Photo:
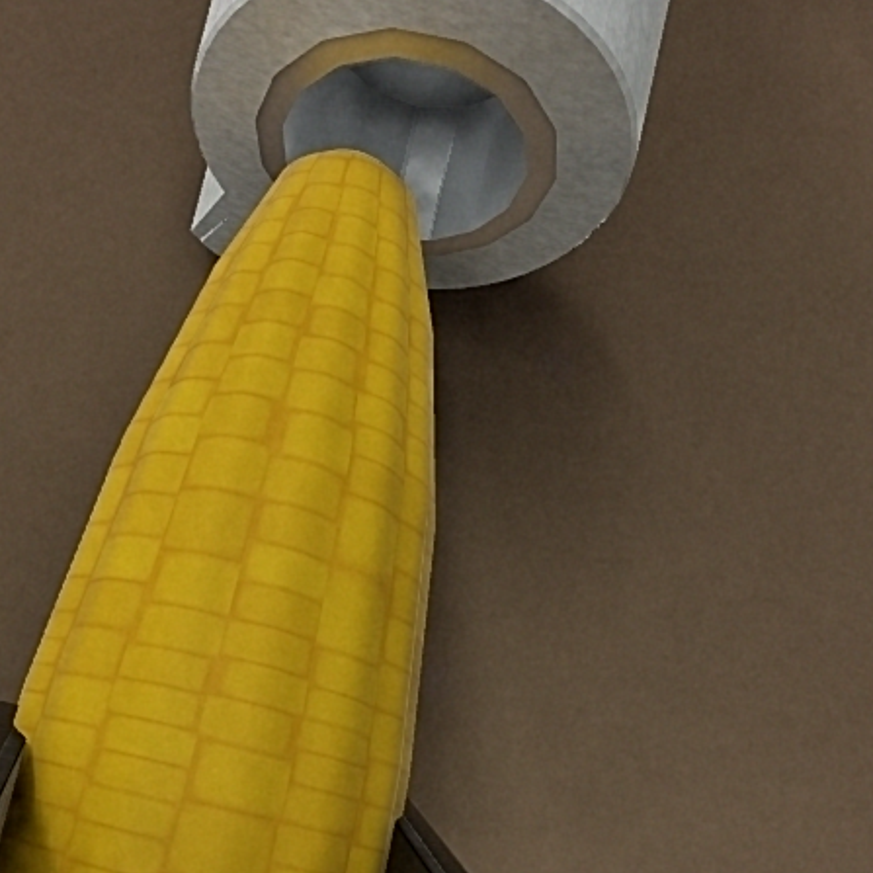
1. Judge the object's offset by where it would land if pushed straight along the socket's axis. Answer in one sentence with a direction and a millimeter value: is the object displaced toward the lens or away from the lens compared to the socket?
It is displaced 1 mm away from the lens.
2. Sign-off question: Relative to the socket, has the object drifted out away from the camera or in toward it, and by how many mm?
Out away from the camera, 1 mm
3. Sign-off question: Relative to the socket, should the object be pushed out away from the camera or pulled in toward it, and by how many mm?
In toward the camera, 1 mm
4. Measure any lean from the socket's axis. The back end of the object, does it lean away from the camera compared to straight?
No
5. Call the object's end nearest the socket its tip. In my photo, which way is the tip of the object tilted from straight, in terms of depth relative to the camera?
Away from the camera
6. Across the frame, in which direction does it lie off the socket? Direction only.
left
